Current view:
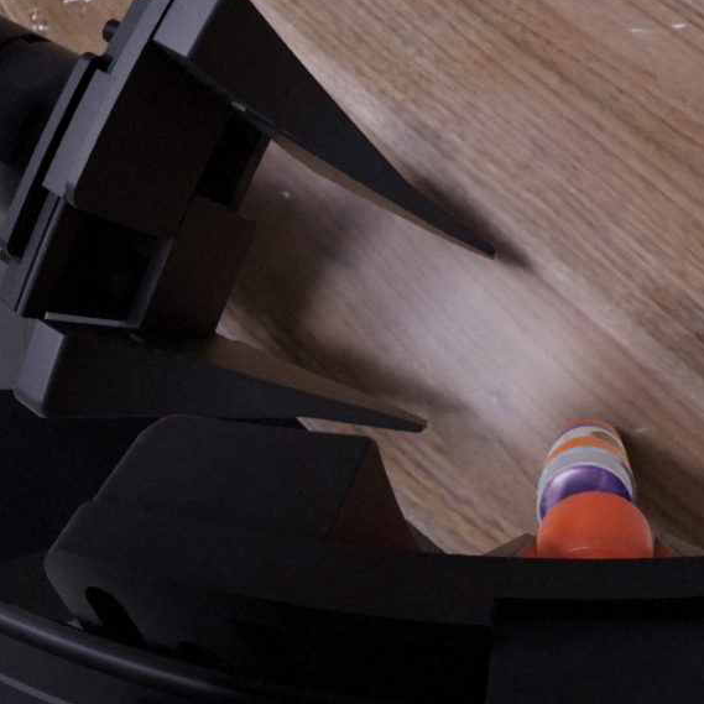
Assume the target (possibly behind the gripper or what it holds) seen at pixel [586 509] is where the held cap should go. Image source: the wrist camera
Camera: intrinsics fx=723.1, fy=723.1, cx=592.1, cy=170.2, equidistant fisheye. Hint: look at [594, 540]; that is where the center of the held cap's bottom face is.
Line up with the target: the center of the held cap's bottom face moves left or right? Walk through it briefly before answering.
Leading end at [594, 540], target at [586, 509]
Gap along the axis ≈ 4.6 mm
Pushed straight on, it lands at [594, 535]
Its miss has a component of 8.0 px right
Scale that way ≈ 4.08 px/mm
Offset = 8.0 / 4.08 = 2.0 mm
Answer: left
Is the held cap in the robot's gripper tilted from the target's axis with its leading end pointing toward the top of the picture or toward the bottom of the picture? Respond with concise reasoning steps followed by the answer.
Leading end at [594, 540]
10 mm back along its center line: [594, 560]
If it were straight, that would be at [594, 551]
The difference has a component of 9.3 px toward the bottom of the picture
At about 4.03 px/mm, that's 9.3 / 4.03 = 2.3 mm
Its tail end leans asin(2.3 / 10) = 13° that way, so its leading end points toward the top of the picture
Answer: up
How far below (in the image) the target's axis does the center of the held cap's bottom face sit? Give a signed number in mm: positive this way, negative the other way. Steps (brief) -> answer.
Leading end at [594, 540], target at [586, 509]
Gap along the axis ≈ 4.6 mm
Pushed straight on, it lands at [594, 535]
Its miss has a component of 25.9 px toward the bottom of the picture
Scale that way ≈ 3.8 px/mm
Offset = 25.9 / 3.8 = 6.8 mm
Answer: 6.8
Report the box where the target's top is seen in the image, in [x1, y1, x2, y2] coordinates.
[536, 461, 636, 555]
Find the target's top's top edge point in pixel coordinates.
[586, 461]
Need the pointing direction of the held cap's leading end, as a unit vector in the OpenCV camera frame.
[-0.01, 0.00, 1.00]
